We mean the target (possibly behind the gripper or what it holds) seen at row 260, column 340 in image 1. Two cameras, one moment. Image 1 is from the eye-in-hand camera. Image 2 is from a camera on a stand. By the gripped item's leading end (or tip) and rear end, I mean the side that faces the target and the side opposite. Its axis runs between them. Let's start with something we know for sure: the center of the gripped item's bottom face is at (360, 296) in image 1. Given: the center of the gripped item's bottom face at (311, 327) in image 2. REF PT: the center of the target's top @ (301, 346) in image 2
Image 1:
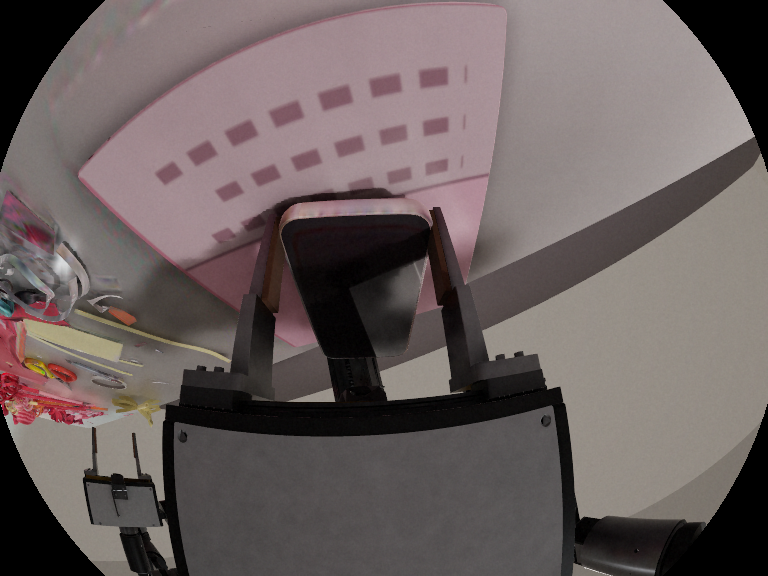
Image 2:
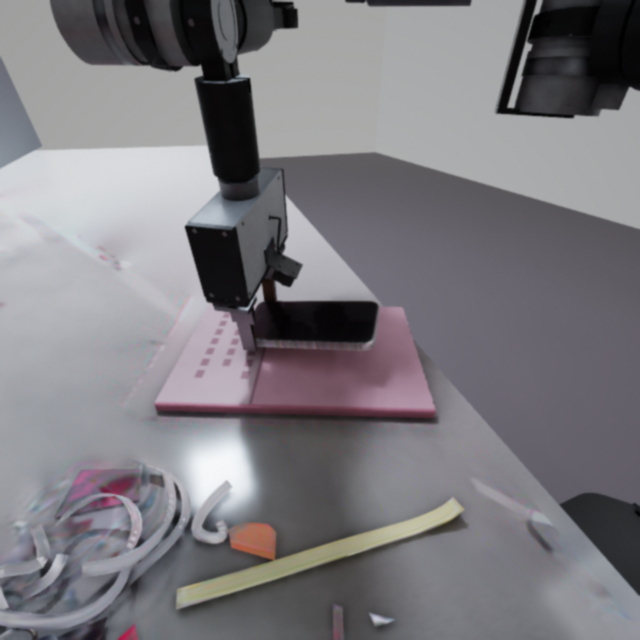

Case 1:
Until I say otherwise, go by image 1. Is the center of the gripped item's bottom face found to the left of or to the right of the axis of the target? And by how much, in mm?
Right, 8.4 mm
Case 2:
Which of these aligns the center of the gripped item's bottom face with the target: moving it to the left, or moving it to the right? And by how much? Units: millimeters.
Left, 8.4 mm
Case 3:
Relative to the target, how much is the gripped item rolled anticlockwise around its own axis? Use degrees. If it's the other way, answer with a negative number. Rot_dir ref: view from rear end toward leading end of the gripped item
-11
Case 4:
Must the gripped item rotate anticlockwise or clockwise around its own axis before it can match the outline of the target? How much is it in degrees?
Anticlockwise, 11°
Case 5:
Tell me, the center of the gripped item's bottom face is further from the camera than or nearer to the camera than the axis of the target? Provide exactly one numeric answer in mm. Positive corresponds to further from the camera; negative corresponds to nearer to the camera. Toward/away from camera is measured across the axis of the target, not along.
12.1
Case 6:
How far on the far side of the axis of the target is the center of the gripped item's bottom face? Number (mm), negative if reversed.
12.1
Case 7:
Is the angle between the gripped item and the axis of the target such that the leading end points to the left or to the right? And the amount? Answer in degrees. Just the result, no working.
Right, 10°
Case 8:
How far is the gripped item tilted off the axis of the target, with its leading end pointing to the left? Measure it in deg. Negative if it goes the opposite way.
-10
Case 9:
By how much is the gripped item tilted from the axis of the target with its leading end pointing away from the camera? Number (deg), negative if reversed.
9
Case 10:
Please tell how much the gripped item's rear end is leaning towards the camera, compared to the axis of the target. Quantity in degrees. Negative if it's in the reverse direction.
9
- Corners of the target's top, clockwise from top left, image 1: (74, 176), (509, 6), (461, 301), (293, 348)
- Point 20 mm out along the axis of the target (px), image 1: (345, 284)
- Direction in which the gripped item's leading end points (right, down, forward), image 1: [-0.07, -0.80, 0.60]
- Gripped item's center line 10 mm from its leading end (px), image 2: (310, 321)
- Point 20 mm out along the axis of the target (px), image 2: (300, 333)
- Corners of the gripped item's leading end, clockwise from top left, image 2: (261, 307), (380, 308), (374, 351), (241, 346)
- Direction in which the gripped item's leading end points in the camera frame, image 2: [0.16, 0.75, 0.64]
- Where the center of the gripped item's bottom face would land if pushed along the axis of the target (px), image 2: (311, 343)
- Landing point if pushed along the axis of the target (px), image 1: (354, 267)
